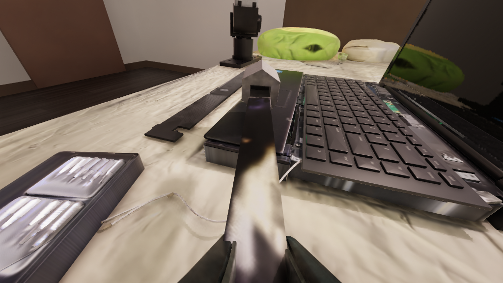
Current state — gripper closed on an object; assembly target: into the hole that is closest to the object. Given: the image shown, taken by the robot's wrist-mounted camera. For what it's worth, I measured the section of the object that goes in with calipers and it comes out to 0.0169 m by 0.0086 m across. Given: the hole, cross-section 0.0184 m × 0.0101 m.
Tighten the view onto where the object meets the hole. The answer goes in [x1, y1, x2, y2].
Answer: [200, 60, 300, 160]
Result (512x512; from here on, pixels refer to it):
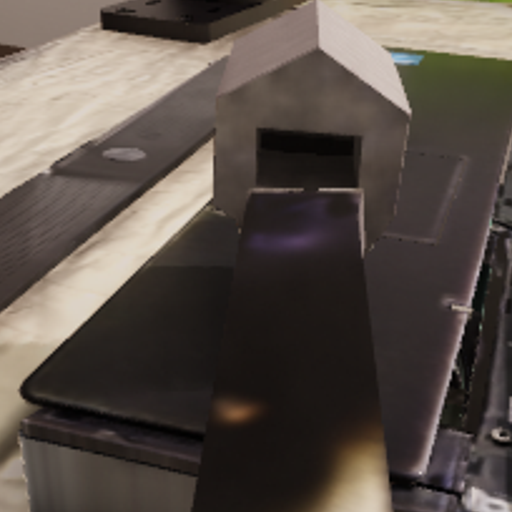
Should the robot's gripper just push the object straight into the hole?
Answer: No. Twist the object 7.0 degrees clockwise, as seen from its tail end. Then push it straight in.
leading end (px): [307, 215]
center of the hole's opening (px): [308, 161]
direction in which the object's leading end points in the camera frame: [0.05, -0.57, 0.82]
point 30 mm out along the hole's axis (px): [308, 227]
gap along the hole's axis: 26.1 mm
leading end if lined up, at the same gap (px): [308, 217]
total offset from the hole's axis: 0.3 mm
